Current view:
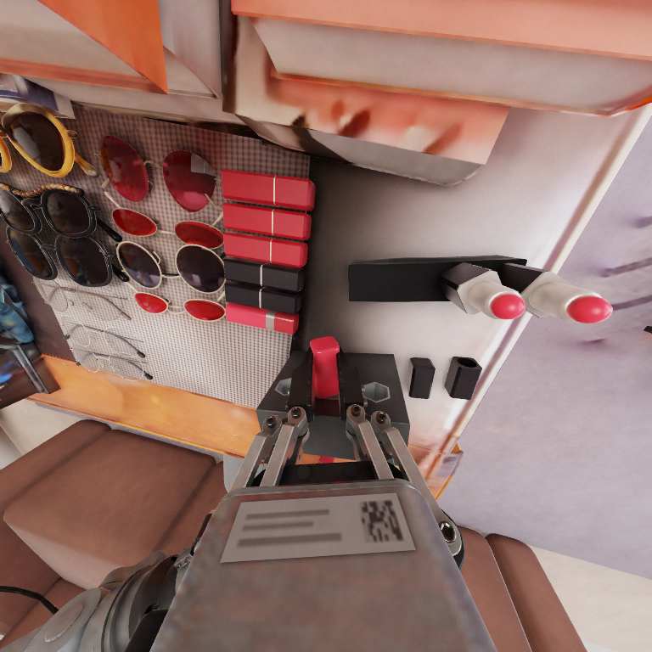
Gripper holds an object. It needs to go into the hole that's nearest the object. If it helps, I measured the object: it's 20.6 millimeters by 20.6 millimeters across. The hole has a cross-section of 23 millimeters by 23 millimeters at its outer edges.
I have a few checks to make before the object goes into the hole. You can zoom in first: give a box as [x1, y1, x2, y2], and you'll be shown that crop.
[260, 320, 370, 430]
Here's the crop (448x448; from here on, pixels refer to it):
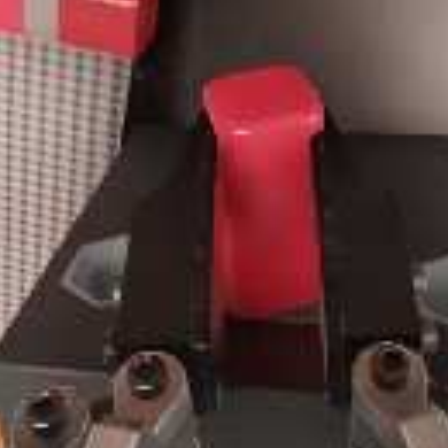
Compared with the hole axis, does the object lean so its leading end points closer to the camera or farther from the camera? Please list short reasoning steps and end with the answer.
If it were straight, the object would be seen about 50° from end-on
It's seen about 46° from end-on
Its tail end leans 50 - 46 = 4° closer to the camera, so its leading end points farther from the camera
So: farther
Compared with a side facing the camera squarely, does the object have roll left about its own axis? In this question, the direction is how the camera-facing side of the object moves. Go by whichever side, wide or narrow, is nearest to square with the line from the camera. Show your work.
Across its leading end, its midline runs from (226, 285) to (318, 264)
Square to the camera, that would run from (225, 278) to (321, 271)
So it's rolled about 13° right
So: no
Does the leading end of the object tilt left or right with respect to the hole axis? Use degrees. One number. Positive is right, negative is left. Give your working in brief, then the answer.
Leading end at (273, 275)
30 mm back along its center line: (266, 161)
If it were straight, that would be at (263, 155)
The difference has a component of 2.2 px right
At about 5.0 px/mm, that's 2.2 / 5.0 = 0.4 mm
Its tail end leans asin(0.4 / 30) = 1° that way, so its leading end points left
So: -1
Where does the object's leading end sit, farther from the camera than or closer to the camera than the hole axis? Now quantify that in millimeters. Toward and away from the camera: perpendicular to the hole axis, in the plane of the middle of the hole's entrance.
0.0 mm
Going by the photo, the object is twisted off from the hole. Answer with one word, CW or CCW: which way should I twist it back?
CW
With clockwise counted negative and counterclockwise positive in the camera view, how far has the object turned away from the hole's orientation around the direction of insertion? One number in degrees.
+25°
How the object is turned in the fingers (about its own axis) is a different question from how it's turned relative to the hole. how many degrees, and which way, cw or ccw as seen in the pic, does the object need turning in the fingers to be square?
14° cw
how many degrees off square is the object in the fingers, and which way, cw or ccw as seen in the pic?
14° ccw
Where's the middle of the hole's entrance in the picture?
(287, 278)
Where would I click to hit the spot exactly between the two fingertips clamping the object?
(264, 105)
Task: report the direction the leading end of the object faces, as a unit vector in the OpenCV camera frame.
[0.05, 0.89, 0.46]
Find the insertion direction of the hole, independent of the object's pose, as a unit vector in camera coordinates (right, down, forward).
[0.07, 0.92, 0.39]
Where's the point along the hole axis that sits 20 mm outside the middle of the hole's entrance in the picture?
(281, 200)
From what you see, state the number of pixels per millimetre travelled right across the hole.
4.6
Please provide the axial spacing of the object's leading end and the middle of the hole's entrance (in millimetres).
1.1
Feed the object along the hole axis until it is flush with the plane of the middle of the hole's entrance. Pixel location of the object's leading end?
(273, 279)
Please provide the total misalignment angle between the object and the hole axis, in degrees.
4
